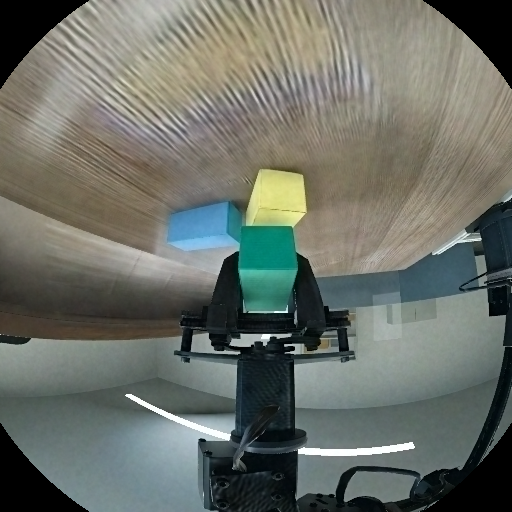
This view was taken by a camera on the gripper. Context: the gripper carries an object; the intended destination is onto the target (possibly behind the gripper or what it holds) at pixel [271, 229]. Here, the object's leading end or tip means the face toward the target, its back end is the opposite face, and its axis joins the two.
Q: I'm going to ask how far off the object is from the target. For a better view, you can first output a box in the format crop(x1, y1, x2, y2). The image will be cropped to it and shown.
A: crop(210, 150, 340, 280)
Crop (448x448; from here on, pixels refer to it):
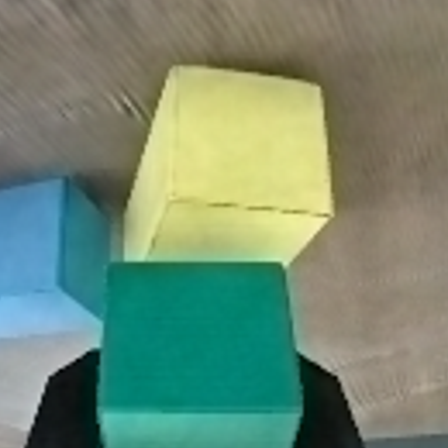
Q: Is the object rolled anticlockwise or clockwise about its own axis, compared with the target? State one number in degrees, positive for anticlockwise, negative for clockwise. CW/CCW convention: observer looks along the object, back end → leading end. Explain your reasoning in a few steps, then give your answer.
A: Across its leading end, its midline runs from (118, 364) to (268, 364)
Matched to the target, that would run from (118, 355) to (265, 372)
So it's rolled about 11° anticlockwise
=> 11
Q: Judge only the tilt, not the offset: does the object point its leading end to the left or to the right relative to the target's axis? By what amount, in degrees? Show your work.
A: Leading end at (193, 364)
10 mm back along its center line: (193, 408)
If it were straight, that would be at (193, 415)
The difference has a component of 0.3 px to the right
At about 5.28 px/mm, that's 0.3 / 5.28 = 0.1 mm
Its back end leans asin(0.1 / 10) = 1° that way, so its leading end points to the left
=> 1 degree left
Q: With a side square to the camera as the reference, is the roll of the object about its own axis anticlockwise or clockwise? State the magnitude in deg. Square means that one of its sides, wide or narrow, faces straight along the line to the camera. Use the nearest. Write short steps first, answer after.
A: Across its leading end, its midline runs from (118, 364) to (268, 364)
Square to the camera, that would run from (118, 365) to (268, 363)
So it's rolled about 1° clockwise
=> 1 degree clockwise
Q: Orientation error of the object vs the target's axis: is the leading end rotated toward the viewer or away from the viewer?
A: Away
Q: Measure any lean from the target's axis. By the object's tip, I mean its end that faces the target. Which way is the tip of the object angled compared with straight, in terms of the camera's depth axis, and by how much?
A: Away from the camera, 20°
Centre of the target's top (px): (210, 274)
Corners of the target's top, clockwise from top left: (167, 198), (337, 215), (238, 324), (119, 318)
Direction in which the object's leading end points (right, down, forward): [0.02, -0.82, 0.57]
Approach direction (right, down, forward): [0.00, -0.97, 0.25]
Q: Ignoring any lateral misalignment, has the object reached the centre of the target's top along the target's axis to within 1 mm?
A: No
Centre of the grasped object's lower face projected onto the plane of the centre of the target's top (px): (192, 278)
